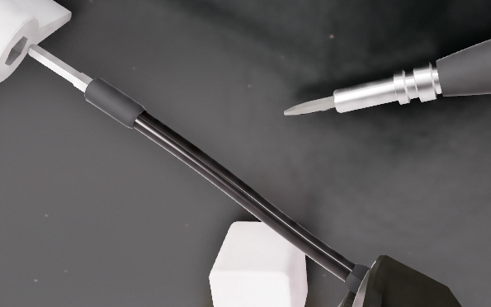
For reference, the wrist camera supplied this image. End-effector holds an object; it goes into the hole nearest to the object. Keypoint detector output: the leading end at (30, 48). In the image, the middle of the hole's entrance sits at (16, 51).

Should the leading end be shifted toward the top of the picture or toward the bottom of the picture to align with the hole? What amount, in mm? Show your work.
Leading end at (30, 48), hole at (16, 51)
Gap along the axis ≈ 2.3 mm
Pushed straight in, it lands at (22, 43)
Its miss has a component of 9.9 px toward the top of the picture
Scale that way ≈ 3.74 px/mm
Offset = 9.9 / 3.74 = 2.6 mm
So: Down, 2.6 mm

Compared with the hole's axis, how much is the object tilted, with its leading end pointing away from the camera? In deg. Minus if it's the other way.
14

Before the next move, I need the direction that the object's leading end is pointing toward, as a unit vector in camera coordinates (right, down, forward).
[-0.83, -0.55, 0.06]
